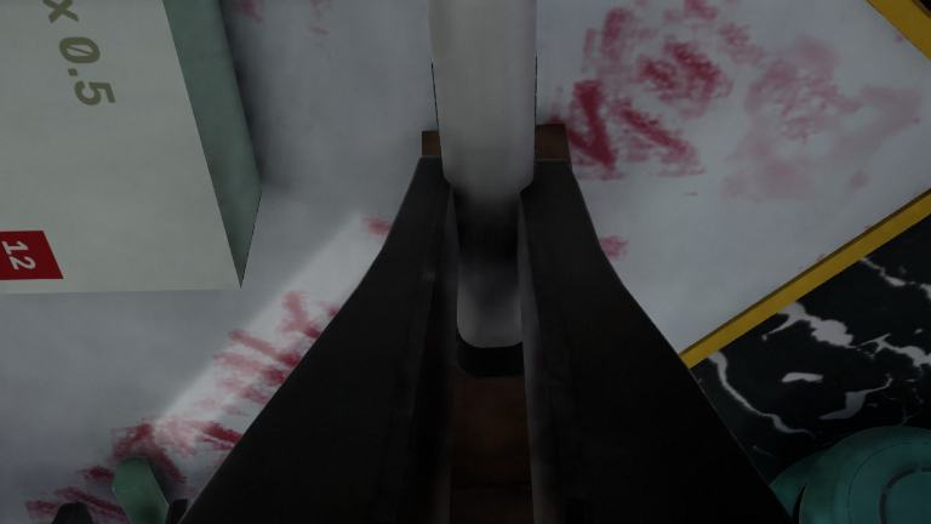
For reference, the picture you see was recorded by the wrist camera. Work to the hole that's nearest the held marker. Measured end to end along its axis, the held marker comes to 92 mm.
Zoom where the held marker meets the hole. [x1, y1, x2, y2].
[260, 0, 680, 420]
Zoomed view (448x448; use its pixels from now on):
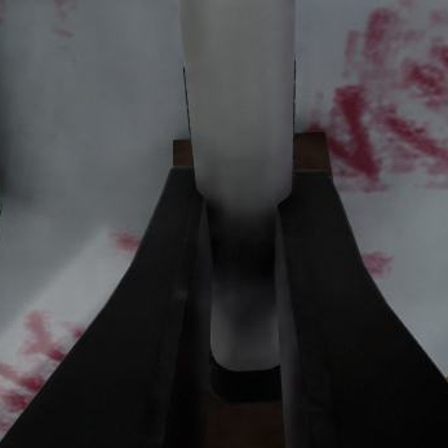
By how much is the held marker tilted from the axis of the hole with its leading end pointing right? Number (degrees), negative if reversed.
0
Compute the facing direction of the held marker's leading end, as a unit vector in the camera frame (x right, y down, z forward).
[0.04, 0.54, 0.84]
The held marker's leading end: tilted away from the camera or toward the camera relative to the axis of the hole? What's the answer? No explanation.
away
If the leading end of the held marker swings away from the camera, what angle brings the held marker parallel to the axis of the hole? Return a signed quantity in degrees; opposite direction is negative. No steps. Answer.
-12
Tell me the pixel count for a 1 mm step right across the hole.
6.0
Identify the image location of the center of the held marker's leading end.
(250, 348)
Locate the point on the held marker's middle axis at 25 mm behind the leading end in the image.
(247, 267)
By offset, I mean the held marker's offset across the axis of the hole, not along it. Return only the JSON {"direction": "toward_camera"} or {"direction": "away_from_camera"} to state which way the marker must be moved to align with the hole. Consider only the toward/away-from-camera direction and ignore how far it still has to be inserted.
{"direction": "toward_camera"}
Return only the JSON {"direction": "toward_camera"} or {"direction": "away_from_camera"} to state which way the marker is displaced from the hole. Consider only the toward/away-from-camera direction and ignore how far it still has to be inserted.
{"direction": "away_from_camera"}
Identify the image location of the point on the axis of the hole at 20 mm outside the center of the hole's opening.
(249, 292)
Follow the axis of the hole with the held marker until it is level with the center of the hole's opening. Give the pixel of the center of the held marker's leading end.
(250, 352)
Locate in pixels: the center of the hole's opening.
(252, 376)
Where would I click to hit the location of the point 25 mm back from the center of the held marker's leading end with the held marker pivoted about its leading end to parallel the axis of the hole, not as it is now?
(246, 240)
